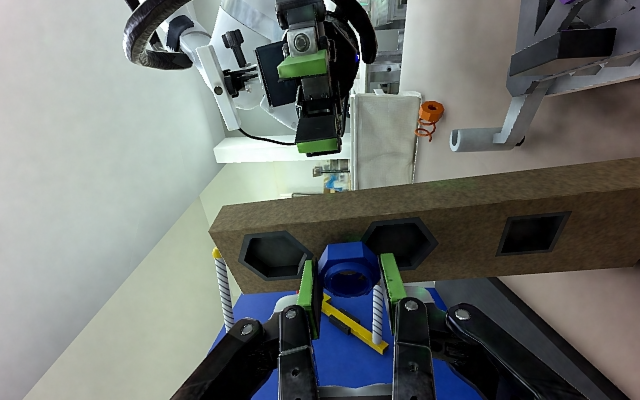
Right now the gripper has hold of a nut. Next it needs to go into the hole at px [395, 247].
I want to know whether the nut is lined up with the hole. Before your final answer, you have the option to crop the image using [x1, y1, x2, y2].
[230, 130, 500, 400]
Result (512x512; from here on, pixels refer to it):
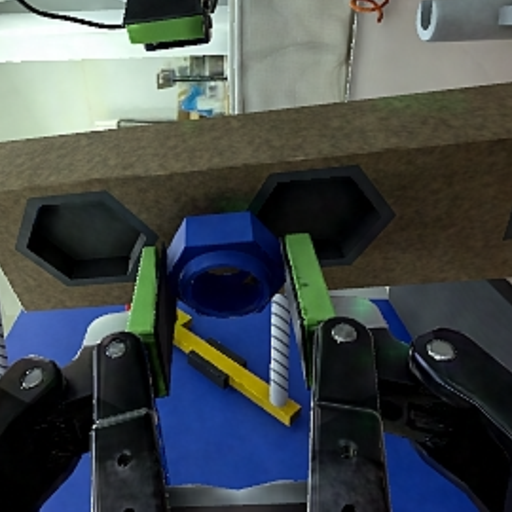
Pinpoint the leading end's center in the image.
(223, 251)
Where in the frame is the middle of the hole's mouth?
(313, 222)
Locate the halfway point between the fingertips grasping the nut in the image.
(225, 264)
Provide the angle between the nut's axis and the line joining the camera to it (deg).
49°
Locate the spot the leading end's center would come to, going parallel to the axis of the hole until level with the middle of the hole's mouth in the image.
(221, 226)
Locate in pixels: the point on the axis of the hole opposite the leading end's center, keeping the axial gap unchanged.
(320, 247)
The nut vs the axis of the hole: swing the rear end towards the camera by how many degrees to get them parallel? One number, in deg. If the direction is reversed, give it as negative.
-1
